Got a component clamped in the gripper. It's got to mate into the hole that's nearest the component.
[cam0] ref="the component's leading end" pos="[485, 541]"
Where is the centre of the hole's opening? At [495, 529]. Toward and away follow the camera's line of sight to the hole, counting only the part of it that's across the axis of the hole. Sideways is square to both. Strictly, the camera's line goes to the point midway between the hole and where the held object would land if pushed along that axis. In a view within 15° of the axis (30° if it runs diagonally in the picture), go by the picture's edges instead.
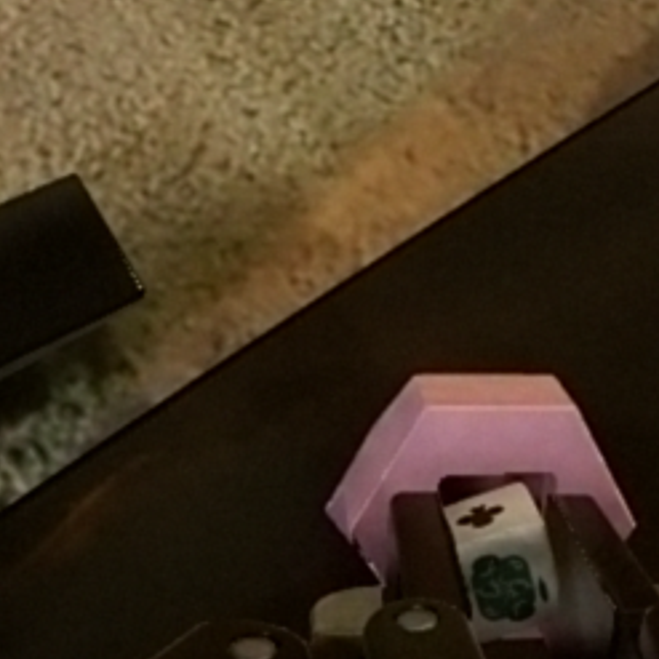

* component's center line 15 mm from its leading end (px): [501, 586]
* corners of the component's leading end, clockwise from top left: [421, 509], [522, 478], [547, 571], [449, 601]
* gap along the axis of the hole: 2.0 mm
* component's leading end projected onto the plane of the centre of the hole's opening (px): [483, 535]
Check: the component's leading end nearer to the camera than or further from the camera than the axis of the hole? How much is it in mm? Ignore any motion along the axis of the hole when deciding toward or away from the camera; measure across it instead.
further, 0.3 mm
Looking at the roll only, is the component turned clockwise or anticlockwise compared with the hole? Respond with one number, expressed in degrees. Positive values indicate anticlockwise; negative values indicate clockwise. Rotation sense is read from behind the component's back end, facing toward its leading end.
+18
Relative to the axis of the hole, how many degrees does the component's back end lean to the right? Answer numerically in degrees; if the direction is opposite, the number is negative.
0
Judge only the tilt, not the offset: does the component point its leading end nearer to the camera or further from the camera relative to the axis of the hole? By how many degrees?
nearer, 1 degree
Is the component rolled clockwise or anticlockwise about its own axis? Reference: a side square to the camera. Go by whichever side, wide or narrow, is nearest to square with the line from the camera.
clockwise
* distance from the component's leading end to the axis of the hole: 2.1 mm
